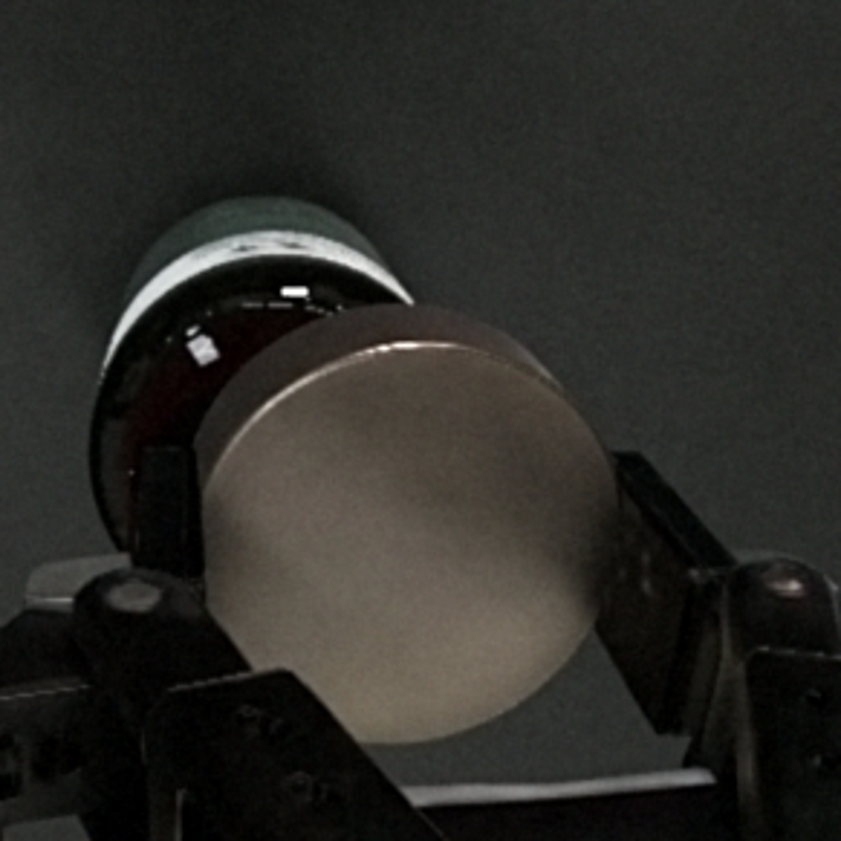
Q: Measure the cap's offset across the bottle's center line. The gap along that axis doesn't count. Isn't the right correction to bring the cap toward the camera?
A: No

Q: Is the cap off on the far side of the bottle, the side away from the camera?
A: No

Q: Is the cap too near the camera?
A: Yes

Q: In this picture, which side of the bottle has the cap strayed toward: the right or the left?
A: It has strayed toward the right.

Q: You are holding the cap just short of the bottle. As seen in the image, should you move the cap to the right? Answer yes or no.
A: No

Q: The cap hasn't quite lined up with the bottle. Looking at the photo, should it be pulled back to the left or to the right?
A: It should be pulled back to the left.

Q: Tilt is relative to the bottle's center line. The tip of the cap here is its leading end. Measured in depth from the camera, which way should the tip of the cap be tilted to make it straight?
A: Away from the camera

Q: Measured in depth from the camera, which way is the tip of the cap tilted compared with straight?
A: Toward the camera

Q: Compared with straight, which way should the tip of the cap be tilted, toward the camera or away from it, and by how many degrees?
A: Away from the camera, 2.7°
